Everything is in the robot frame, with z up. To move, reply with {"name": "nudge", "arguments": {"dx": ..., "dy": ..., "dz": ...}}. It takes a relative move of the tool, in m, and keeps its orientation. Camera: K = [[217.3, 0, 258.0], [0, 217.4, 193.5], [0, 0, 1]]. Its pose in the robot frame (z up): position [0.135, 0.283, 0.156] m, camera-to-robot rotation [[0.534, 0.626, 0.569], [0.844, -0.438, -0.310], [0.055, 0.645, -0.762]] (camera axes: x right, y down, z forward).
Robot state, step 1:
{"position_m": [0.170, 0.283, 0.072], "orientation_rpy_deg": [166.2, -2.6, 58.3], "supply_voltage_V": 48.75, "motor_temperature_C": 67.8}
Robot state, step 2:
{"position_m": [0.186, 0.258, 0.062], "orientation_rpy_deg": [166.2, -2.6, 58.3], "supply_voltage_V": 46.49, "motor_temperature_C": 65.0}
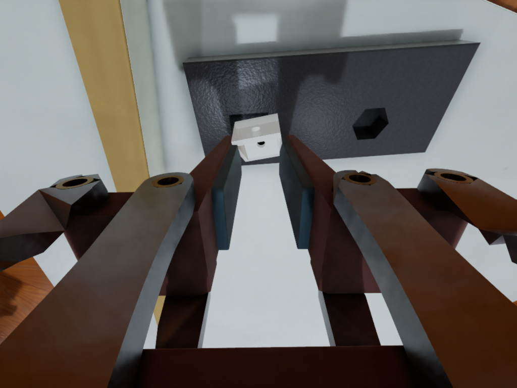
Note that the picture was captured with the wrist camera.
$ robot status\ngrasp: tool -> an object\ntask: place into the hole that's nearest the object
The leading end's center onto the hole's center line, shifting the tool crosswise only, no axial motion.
{"name": "nudge", "arguments": {"dx": 0.001, "dy": -0.007, "dz": 0.000}}
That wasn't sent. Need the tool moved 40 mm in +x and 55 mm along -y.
{"name": "nudge", "arguments": {"dx": 0.040, "dy": -0.055, "dz": 0.000}}
